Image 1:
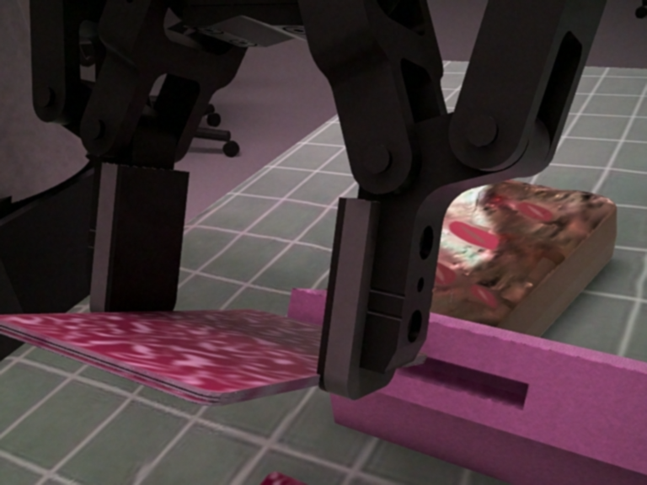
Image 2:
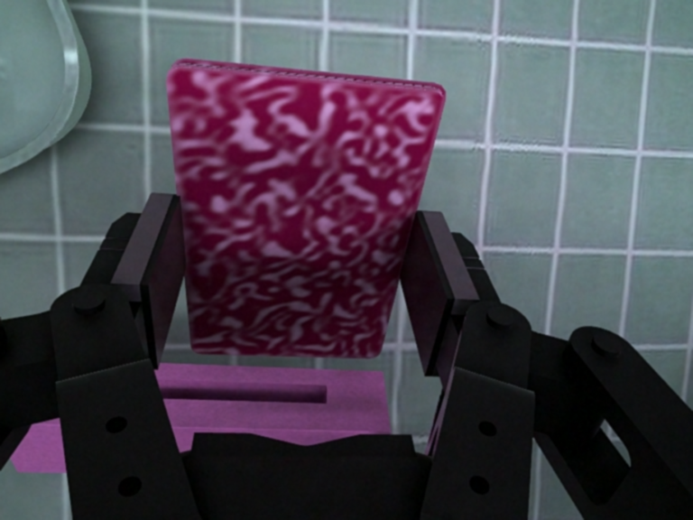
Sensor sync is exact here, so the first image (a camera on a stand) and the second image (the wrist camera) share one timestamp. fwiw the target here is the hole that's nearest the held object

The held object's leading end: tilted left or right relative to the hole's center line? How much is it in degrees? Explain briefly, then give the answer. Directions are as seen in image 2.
Leading end at (287, 354)
50 mm back along its center line: (299, 224)
If it were straight, that would be at (301, 226)
The difference has a component of 2.3 px left
At about 4.07 px/mm, that's 2.3 / 4.07 = 0.6 mm
Its rear end leans asin(0.6 / 50) = 1° that way, so its leading end points right
Answer: right, 1 degree
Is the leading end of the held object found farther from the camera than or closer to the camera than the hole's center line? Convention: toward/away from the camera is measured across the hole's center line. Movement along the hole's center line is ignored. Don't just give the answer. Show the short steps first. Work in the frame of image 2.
Image 2: leading end at (287, 354), hole at (238, 391)
Image 1: leading end at (335, 333), hole at (424, 369)
Let g be the gap along the axis, d the offset away from image 2's camera, and s the offset to the right in image 2
s ≈ 15.2 mm
In image 2 it looks 10.5 mm out along the axis: 0.57 g + 0.82 d - 0.05 s = 10.5
In image 1 it looks -13.9 mm across the axis (down is positive): 0.92 d - 0.4 s = -13.9
Solving: g = 32.0 mm, d = -8.5 mm
Answer: closer
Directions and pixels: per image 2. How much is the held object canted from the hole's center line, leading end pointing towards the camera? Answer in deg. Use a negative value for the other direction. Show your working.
If it were straight, the held object would be seen about 38° from end-on
It's seen about 39° from end-on
Its rear end leans 39 - 38 = 1° farther from the camera, so its leading end points closer to the camera
Answer: 1
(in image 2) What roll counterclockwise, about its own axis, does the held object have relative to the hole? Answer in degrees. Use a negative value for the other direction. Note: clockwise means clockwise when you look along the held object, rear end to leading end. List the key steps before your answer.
Across its leading end, its midline runs from (194, 351) to (377, 357)
Matched to the hole, that would run from (194, 351) to (377, 357)
So it's rolled about 0°
Answer: 0
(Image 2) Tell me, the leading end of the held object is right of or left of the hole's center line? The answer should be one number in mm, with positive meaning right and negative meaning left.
15.2
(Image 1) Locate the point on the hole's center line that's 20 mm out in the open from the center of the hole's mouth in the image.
(397, 374)
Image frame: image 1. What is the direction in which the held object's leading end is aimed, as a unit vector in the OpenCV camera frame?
[0.50, 0.07, 0.86]
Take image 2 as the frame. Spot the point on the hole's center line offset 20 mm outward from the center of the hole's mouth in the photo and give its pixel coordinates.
(239, 355)
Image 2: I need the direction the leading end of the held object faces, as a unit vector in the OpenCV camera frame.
[-0.13, 0.75, 0.64]
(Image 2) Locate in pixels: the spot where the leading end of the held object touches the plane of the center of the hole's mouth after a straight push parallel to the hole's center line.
(281, 413)
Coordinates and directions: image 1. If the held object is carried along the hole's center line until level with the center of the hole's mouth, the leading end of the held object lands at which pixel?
(385, 330)
